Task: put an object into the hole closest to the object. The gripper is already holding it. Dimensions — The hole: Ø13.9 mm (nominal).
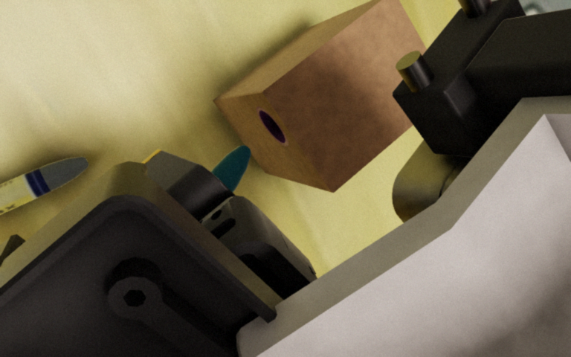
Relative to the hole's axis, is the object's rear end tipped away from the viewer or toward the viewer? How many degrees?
13° toward
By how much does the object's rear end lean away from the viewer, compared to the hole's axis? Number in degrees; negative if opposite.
-13
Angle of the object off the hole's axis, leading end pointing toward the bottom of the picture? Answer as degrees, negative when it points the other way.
-14
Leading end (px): (246,148)
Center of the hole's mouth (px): (272,126)
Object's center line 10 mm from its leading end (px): (230,170)
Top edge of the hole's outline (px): (259,110)
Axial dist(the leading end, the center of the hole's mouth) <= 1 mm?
No
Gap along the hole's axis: 11.8 mm
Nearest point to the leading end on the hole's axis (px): (245,147)
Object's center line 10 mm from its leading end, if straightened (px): (223,166)
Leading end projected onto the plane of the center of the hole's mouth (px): (272,127)
